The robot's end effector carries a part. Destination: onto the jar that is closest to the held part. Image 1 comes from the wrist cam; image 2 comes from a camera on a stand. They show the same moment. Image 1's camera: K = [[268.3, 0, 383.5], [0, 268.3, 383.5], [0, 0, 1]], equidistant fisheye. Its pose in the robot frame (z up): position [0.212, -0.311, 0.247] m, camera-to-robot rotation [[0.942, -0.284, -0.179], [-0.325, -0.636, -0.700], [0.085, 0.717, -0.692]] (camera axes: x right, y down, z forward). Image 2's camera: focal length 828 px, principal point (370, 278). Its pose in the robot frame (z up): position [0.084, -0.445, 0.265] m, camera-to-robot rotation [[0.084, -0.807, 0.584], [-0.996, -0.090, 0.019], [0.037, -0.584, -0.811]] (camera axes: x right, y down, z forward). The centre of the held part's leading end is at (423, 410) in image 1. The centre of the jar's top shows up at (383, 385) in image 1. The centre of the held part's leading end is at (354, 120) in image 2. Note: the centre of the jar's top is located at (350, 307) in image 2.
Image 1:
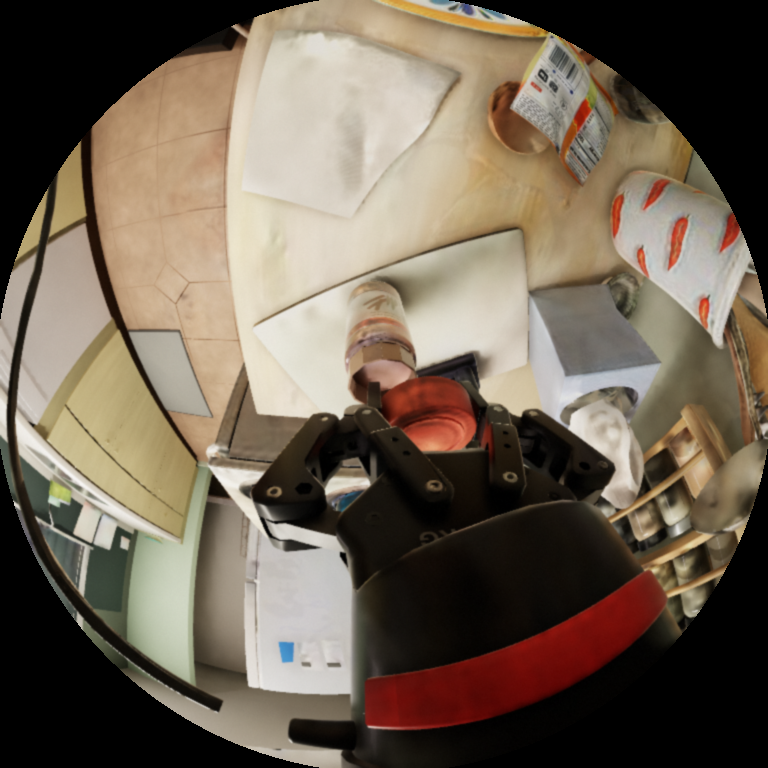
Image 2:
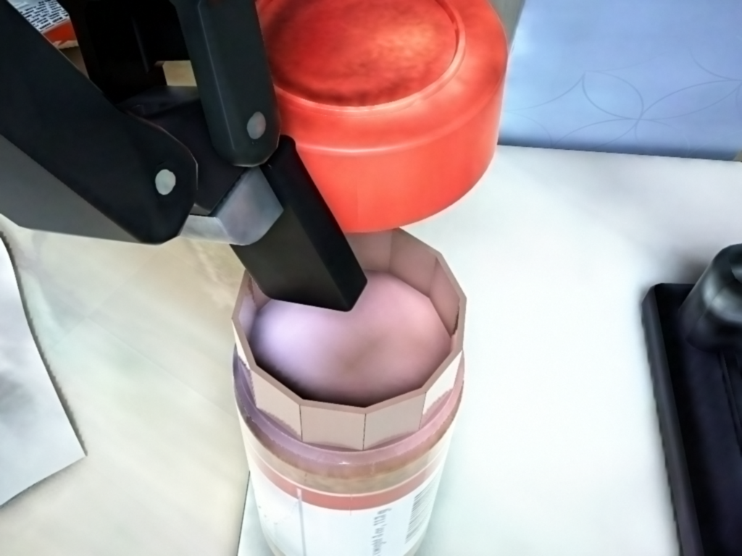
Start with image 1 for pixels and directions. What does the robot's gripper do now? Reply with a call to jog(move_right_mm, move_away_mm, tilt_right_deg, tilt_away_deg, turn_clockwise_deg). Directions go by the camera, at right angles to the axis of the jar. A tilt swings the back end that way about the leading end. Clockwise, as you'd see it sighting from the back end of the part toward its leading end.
jog(-22.2, 5.8, 2, 2, 0)
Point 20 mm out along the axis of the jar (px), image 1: (386, 408)
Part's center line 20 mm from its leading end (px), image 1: (429, 438)
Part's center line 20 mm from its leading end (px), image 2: (353, 36)
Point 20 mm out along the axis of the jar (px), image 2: (352, 248)
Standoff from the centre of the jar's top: 31 mm
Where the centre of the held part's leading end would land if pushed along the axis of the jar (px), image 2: (351, 222)
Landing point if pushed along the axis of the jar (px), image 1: (415, 373)

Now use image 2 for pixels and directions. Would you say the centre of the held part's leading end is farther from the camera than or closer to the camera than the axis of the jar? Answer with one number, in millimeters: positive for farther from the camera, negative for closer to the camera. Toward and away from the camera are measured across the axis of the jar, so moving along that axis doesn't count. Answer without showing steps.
23

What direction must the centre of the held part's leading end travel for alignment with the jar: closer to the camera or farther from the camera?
Closer
